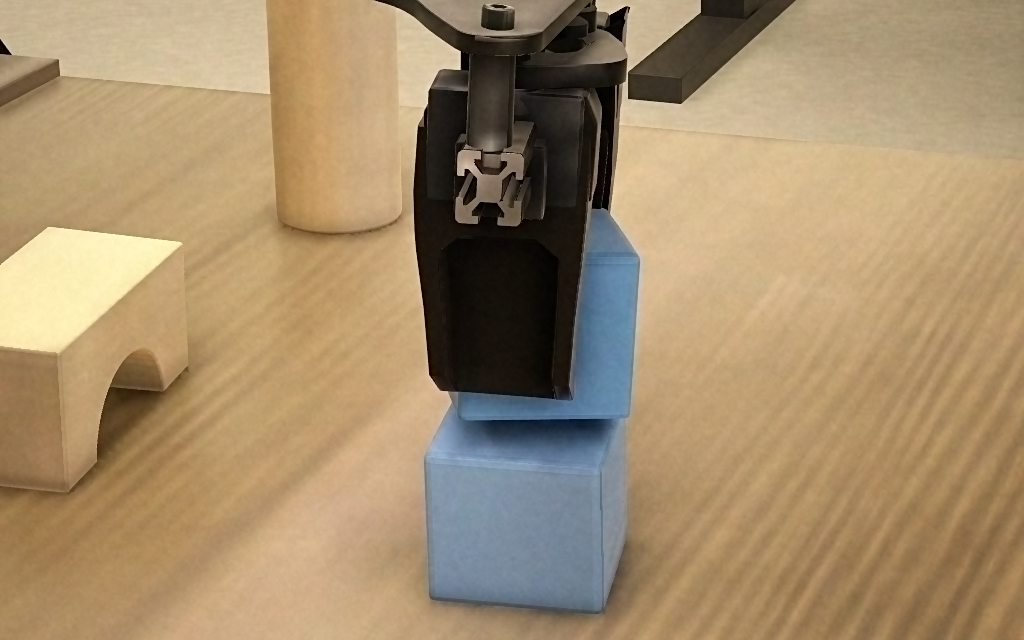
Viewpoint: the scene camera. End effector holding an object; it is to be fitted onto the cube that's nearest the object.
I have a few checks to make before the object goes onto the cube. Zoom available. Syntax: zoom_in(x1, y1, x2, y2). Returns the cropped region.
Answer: zoom_in(320, 190, 730, 600)
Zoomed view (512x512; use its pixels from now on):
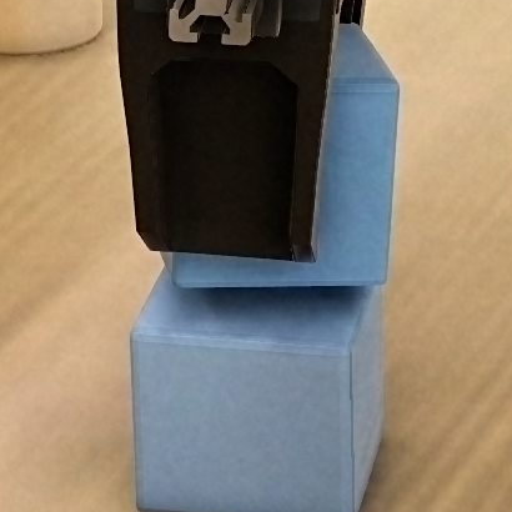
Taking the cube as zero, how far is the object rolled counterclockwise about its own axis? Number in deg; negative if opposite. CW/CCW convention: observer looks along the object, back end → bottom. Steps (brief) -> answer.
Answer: Across its bottom, its midline runs from (155, 248) to (367, 246)
Matched to the cube, that would run from (157, 235) to (368, 259)
So it's rolled about 21° counterclockwise
Final answer: 21
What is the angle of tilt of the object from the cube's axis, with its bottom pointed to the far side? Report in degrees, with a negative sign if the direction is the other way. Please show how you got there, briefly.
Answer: If it were straight, the object would be seen about 67° from end-on
It's seen about 70° from end-on
Its back end leans 70 - 67 = 3° to the far side, so its bottom points to the near side
Final answer: -3
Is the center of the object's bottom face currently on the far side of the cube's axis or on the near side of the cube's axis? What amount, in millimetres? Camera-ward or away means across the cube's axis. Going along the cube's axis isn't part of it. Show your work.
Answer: Bottom at (262, 247), cube at (258, 290)
Gap along the axis ≈ 3.4 mm
Pushed straight on, it lands at (262, 270)
Its miss has a component of 19.7 px to the far side
Scale that way ≈ 3.04 px/mm
Offset = 19.7 / 3.04 = 6.5 mm
Final answer: 6.5 mm to the far side
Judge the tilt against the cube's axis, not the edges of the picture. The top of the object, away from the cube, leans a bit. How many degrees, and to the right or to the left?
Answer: 4° to the right
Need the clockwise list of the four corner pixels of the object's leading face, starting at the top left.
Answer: (140, 211), (346, 209), (390, 285), (171, 288)
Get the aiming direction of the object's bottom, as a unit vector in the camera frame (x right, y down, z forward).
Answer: [-0.05, 0.95, 0.32]
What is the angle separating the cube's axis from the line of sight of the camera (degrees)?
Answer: 66
